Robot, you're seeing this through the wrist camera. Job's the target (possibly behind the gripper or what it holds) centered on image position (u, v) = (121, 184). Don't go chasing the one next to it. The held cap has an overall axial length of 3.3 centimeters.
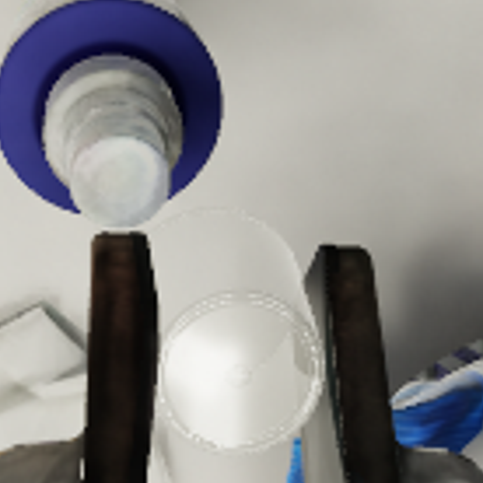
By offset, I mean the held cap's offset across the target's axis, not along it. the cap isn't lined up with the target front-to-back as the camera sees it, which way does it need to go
forward, toward the camera
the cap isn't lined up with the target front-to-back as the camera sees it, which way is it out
back, away from the camera
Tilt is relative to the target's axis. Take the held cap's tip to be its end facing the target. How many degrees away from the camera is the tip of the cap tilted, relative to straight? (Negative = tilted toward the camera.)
8°
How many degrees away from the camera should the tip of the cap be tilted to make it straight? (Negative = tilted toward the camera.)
-8°
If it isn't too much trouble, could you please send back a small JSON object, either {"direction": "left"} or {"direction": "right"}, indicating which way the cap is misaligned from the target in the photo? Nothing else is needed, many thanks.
{"direction": "right"}
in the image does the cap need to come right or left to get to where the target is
left
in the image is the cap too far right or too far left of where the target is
too far right
